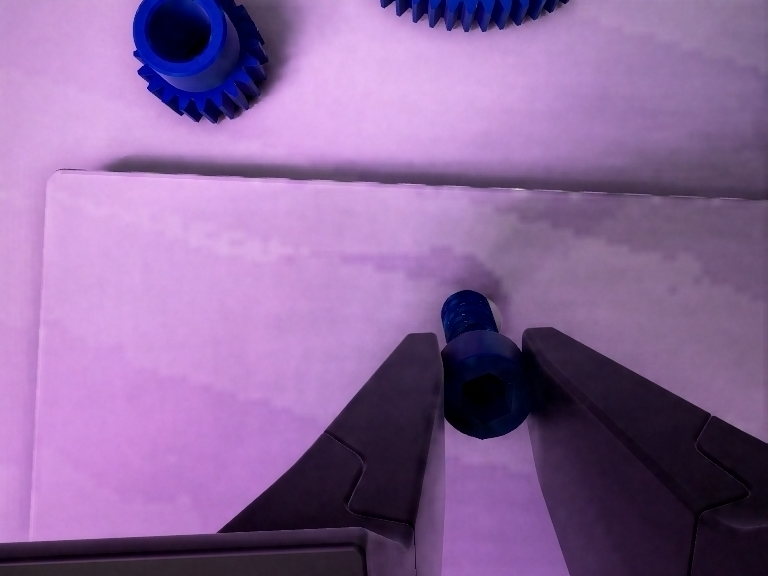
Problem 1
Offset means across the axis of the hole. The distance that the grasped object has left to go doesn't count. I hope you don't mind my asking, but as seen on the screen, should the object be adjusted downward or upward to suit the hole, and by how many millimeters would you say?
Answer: Downward, 1.8 mm
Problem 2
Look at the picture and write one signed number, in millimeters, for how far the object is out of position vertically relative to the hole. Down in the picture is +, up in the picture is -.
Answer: -1.8 mm
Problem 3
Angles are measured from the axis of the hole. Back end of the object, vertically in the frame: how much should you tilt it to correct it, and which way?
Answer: 22°, up
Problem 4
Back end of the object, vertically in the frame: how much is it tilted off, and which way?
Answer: 22°, down
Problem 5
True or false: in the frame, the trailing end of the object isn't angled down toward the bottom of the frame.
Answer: False
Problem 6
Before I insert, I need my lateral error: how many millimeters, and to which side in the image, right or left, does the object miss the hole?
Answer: 1.6 mm, left
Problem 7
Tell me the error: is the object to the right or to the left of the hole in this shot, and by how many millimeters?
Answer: To the left, 1.6 millimeters
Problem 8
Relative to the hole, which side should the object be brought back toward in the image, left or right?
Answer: Right
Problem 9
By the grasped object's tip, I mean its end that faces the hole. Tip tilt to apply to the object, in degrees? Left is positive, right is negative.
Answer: -2°
